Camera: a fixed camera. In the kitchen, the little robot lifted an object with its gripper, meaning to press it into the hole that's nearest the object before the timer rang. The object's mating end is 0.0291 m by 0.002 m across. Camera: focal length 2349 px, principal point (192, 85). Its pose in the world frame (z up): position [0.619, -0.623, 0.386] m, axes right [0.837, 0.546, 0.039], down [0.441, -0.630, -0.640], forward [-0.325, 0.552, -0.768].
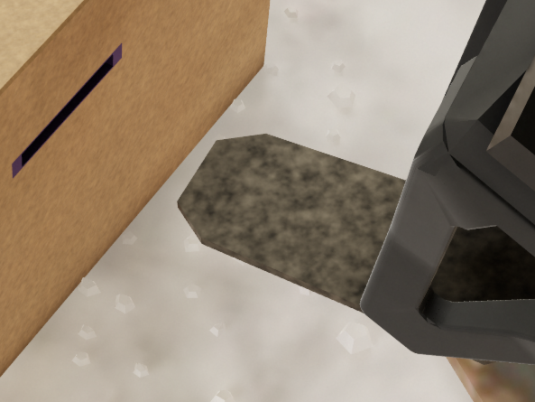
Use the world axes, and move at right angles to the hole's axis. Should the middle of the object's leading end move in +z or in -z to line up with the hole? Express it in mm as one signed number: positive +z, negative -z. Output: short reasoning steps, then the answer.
Move down in the image ≈ 0.9 mm, along [0.00, -0.83, -0.56]
Move away from the camera ≈ 1.3 mm, along [0.00, 0.56, -0.83]
z: 0.9 × -0.56 + 1.3 × -0.83 = -1.6 mm
Answer: -1.6
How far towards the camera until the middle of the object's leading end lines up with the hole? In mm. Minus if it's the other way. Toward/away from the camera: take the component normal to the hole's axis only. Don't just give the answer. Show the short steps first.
Leading end at (197, 173), hole at (68, 109)
Gap along the axis ≈ 29.9 mm
Pushed straight in, it lands at (68, 104)
Its miss has a component of 2.5 px towards the camera
Scale that way ≈ 1.87 px/mm
Offset = 2.5 / 1.87 = 1.3 mm
Answer: -1.3
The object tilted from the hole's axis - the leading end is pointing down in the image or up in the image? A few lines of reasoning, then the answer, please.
Leading end at (197, 173)
50 mm back along its center line: (437, 265)
If it were straight, that would be at (425, 297)
The difference has a component of 34.0 px up in the image
At about 5.46 px/mm, that's 34.0 / 5.46 = 6.2 mm
Its rear end leans asin(6.2 / 50) = 7° that way, so its leading end points down in the image
Answer: Down
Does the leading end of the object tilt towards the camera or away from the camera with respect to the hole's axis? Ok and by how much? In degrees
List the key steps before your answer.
If it were straight, the object would be seen about 72° from end-on
It's seen about 70° from end-on
Its rear end leans 72 - 70 = 2° towards the camera, so its leading end points away from the camera
Answer: Away, 2°
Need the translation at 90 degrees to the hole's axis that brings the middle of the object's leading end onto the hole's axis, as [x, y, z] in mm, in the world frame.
[0.0, 0.0, -1.6]
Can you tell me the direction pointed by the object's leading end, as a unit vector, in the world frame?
[-0.99, -0.09, -0.10]
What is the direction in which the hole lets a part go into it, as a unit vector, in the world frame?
[-1.00, 0.00, 0.00]
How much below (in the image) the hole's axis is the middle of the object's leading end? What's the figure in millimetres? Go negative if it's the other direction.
-0.9
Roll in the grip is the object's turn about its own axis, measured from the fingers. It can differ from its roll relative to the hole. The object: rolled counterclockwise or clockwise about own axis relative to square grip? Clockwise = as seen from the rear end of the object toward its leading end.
Counterclockwise
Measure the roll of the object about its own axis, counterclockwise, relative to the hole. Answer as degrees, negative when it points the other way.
+4
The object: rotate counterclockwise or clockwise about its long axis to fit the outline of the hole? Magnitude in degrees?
Clockwise, 4°
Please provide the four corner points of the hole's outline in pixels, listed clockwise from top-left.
(113, 53), (112, 66), (22, 167), (21, 154)
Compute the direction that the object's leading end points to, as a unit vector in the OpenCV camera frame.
[-0.88, -0.32, 0.35]
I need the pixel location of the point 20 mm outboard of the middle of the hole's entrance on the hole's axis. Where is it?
(153, 155)
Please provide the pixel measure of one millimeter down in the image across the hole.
5.1
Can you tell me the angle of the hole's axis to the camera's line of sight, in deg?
69°
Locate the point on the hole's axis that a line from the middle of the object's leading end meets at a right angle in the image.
(196, 179)
